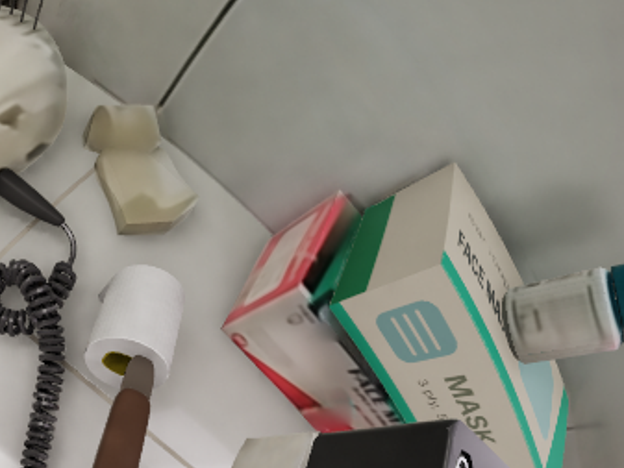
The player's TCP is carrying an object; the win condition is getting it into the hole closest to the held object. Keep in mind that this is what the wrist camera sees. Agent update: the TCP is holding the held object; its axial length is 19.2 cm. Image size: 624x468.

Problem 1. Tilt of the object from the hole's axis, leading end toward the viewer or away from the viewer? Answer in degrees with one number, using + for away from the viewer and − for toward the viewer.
1
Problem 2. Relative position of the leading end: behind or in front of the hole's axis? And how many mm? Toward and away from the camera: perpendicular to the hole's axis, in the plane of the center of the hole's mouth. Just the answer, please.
in front, 13 mm
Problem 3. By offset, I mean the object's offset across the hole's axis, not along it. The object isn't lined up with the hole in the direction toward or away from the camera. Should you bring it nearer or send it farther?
Farther
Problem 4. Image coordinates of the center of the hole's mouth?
[125, 366]
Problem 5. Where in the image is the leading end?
[144, 357]
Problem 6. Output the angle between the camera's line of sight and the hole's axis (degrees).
54°
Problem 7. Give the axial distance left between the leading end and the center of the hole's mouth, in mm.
1 mm
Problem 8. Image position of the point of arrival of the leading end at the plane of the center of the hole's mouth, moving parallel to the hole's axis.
[145, 355]
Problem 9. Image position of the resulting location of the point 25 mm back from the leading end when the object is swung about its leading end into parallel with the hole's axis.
[133, 400]
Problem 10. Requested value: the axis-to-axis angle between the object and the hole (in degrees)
2°
